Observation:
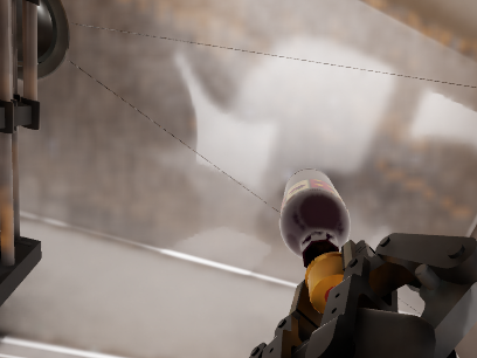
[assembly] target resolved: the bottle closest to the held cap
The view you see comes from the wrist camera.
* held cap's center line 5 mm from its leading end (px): [333, 281]
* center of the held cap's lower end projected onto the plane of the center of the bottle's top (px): [328, 259]
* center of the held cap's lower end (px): [332, 276]
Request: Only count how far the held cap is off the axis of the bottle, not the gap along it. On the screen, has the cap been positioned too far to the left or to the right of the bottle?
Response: It has been positioned too far to the right.
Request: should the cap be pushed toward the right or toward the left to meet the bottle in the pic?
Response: toward the left
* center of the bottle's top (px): [321, 257]
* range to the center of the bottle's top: 21.1 cm
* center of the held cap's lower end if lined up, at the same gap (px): [324, 274]
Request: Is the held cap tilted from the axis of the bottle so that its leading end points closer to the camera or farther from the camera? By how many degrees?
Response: 7° closer
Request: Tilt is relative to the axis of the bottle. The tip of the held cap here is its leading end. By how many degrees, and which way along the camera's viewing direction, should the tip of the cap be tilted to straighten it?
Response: 7° away from the camera
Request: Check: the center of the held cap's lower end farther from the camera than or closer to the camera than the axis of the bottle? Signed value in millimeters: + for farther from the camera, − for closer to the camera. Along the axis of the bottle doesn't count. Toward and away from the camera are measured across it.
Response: +2.6
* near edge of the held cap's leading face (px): [328, 252]
